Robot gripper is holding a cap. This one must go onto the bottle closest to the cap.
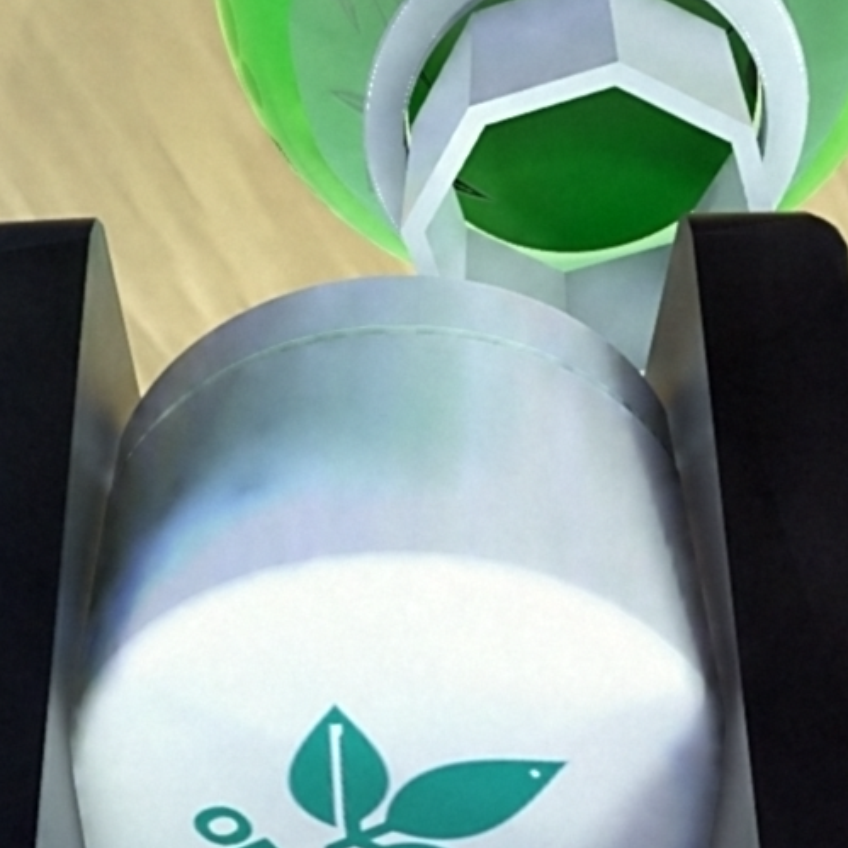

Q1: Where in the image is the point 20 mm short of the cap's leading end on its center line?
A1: [399, 812]
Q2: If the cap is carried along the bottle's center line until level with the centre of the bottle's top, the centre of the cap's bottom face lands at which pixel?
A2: [418, 256]
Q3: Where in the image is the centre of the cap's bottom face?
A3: [396, 515]
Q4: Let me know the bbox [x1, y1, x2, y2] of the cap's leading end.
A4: [110, 272, 684, 716]
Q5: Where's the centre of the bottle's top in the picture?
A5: [592, 244]
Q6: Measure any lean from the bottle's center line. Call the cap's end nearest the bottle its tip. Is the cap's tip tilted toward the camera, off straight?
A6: Yes.
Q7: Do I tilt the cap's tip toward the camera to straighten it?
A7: No.
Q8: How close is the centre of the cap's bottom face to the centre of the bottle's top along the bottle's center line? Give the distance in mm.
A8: 29.5 mm
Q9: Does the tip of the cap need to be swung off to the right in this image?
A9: Yes.
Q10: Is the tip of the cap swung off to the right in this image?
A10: No.
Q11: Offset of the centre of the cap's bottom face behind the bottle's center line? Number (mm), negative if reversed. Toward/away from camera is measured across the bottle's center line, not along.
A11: 0.6
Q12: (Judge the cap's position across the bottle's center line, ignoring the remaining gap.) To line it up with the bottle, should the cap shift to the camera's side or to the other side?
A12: the camera's side
